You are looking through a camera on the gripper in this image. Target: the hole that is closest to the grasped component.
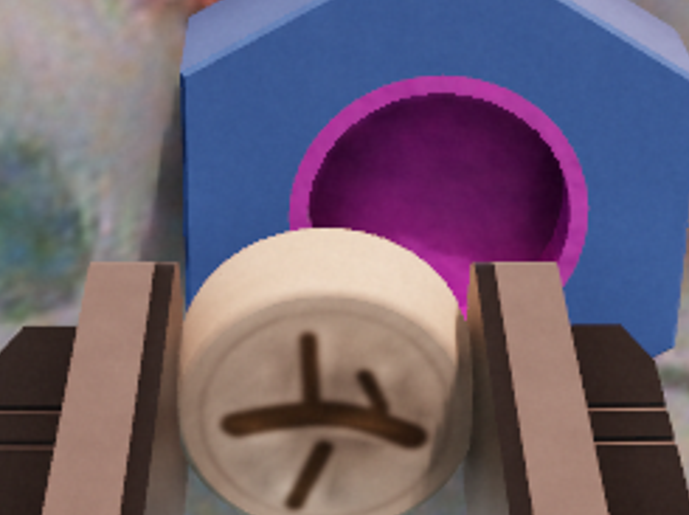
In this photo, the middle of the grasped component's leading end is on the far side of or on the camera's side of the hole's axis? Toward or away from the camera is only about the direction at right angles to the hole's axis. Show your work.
Leading end at [325, 351], hole at [439, 218]
Gap along the axis ≈ 31.5 mm
Pushed straight in, it lands at [322, 205]
Its miss has a component of 23.5 px towards the camera
Scale that way ≈ 9.27 px/mm
Offset = 23.5 / 9.27 = 2.5 mm
So: Camera's side
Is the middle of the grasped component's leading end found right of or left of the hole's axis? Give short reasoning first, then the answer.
Leading end at [325, 351], hole at [439, 218]
Gap along the axis ≈ 31.5 mm
Pushed straight in, it lands at [322, 205]
Its miss has a component of 115.4 px left
Scale that way ≈ 10.07 px/mm
Offset = 115.4 / 10.07 = 11.5 mm
So: Left
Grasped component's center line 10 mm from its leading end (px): [325, 417]
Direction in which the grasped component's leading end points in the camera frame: [-0.07, -0.54, 0.84]
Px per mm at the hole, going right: 10.0
